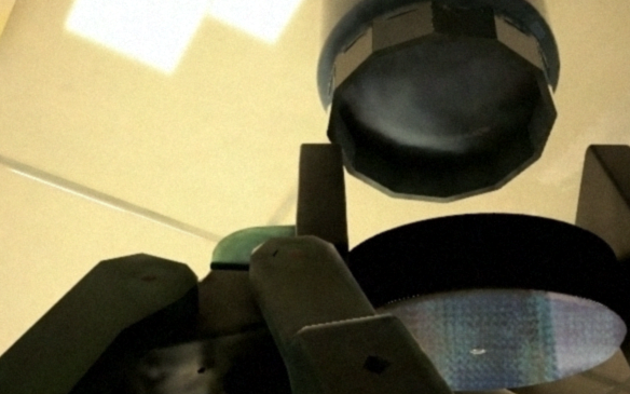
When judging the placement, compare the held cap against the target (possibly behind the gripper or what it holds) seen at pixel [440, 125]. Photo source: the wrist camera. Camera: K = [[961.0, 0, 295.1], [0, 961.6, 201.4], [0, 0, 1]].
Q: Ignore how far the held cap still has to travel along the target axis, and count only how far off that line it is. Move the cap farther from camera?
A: No

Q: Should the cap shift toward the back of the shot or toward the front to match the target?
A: Toward the front

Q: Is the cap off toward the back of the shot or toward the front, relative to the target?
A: Toward the back

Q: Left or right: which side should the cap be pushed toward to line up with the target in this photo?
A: left

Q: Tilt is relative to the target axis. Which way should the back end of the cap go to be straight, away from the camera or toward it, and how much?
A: Toward the camera, 15 degrees.

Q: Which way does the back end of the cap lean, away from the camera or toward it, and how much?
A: Away from the camera, 15 degrees.

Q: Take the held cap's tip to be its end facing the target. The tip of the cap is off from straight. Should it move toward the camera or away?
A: away
